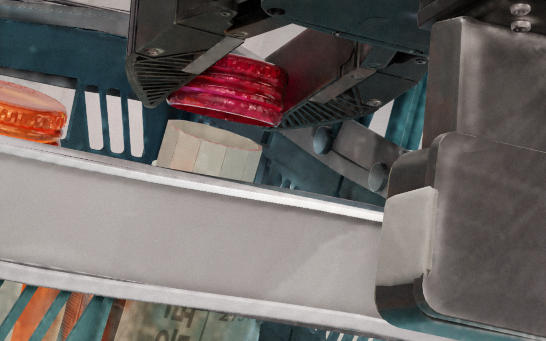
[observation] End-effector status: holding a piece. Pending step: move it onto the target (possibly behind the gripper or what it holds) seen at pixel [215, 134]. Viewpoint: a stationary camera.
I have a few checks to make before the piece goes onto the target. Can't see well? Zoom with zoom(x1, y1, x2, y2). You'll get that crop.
zoom(110, 0, 320, 210)
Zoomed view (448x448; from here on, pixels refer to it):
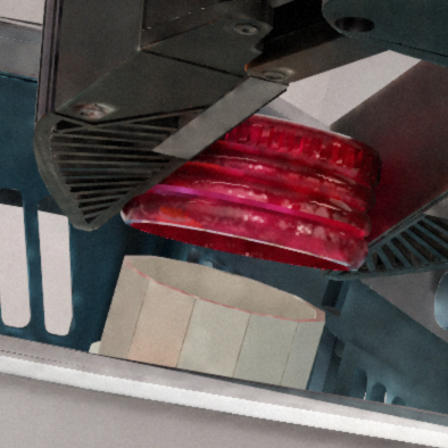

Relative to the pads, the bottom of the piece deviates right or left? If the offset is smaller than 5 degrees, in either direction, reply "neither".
neither

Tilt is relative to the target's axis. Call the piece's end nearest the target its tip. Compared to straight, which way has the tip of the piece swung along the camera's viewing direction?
Toward the camera

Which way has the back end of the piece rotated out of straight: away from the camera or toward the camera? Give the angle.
Away from the camera, 12°

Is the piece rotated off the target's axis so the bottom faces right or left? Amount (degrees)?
Right, 4 degrees
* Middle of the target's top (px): (224, 287)
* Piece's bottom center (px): (240, 248)
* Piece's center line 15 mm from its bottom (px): (259, 153)
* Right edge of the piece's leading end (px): (361, 273)
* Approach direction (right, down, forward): [-0.28, 0.94, 0.17]
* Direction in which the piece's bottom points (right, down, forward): [-0.20, 0.98, -0.04]
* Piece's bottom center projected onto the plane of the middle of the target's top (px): (228, 288)
